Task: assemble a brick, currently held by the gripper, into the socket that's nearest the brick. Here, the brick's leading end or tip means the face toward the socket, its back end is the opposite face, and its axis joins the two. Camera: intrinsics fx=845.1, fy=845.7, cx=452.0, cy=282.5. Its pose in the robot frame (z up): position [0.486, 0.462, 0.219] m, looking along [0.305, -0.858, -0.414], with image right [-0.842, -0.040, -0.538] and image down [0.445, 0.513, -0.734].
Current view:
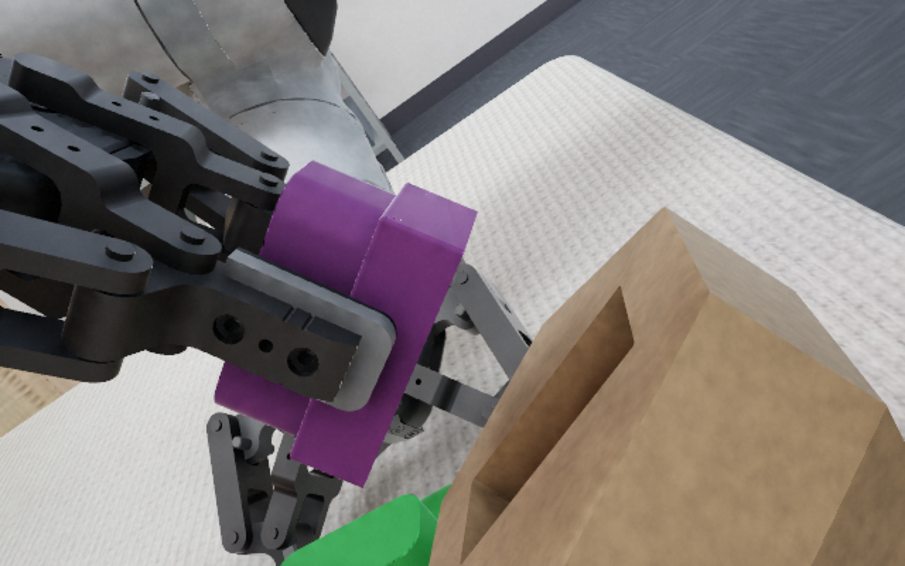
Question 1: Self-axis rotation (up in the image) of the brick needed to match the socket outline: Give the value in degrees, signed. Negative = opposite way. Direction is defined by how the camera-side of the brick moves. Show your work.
Across its leading end, its midline runs from [375, 454] to [471, 229]
Matched to the socket, that would run from [375, 455] to [472, 228]
So it's rolled about 1° down in the image
=> 1

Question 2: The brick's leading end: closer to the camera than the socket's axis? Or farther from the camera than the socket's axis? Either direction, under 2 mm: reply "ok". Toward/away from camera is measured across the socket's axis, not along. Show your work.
Leading end at [421, 348], socket at [542, 422]
Gap along the axis ≈ 33.5 mm
Pushed straight in, it lands at [542, 422]
Its miss has a component of 0.1 px closer to the camera
Scale that way ≈ 1.15 px/mm
Offset = 0.1 / 1.15 = 0.1 mm
=> ok

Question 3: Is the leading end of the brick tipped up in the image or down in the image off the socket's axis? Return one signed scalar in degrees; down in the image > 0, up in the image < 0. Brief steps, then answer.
Leading end at [421, 348]
10 mm back along its center line: [381, 331]
If it were straight, that would be at [384, 325]
The difference has a component of 6.6 px down in the image
At about 4.35 px/mm, that's 6.6 / 4.35 = 1.5 mm
Its back end leans asin(1.5 / 10) = 9° that way, so its leading end points up in the image
=> -9

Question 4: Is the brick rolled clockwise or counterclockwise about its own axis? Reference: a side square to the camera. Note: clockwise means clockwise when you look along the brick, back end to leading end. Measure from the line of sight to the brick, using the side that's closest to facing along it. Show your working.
Across its leading end, its midline runs from [375, 454] to [471, 229]
Square to the camera, that would run from [368, 475] to [472, 224]
So it's rolled about 27° clockwise
=> Clockwise

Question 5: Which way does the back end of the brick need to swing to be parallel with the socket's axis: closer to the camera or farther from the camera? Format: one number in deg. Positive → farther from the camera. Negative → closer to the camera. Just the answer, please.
-5

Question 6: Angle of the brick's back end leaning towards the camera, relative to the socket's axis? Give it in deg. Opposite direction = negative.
-5

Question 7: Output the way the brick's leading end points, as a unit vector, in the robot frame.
[-0.60, 0.14, -0.79]

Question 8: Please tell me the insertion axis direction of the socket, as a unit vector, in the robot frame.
[-0.45, 0.15, -0.88]

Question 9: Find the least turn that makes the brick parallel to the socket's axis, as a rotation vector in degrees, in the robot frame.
[0, -10, -2]

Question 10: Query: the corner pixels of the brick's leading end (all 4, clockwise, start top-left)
[478, 210], [464, 251], [362, 490], [387, 422]

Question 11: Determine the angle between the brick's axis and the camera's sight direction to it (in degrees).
89 deg

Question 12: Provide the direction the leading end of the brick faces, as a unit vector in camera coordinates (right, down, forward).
[0.92, 0.39, 0.03]
